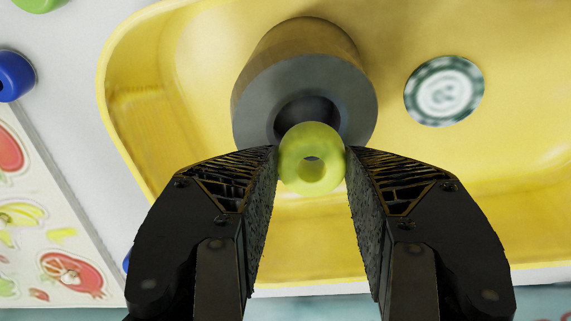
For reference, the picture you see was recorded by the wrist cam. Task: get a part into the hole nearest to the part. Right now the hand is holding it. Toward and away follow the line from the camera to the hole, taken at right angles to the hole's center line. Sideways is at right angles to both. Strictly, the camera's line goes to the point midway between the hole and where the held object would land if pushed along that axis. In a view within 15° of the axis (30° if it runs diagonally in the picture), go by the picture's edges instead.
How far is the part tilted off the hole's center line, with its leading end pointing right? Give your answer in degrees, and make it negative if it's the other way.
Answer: 9

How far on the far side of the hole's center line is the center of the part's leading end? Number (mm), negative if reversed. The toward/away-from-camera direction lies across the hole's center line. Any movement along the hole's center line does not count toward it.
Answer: 6.3

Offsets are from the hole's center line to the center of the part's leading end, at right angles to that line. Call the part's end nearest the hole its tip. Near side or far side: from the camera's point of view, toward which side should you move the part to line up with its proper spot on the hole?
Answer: Near side

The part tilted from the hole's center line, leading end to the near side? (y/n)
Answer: No

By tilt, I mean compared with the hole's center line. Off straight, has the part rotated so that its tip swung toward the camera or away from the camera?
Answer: Away from the camera

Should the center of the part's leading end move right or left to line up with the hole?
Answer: Right

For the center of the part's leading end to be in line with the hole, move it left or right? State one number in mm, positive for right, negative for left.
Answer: 2.1
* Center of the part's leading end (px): (311, 148)
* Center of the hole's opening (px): (307, 125)
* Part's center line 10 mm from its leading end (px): (311, 159)
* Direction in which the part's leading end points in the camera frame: [0.06, -0.46, 0.88]
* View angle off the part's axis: 26 degrees
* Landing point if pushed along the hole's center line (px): (307, 138)
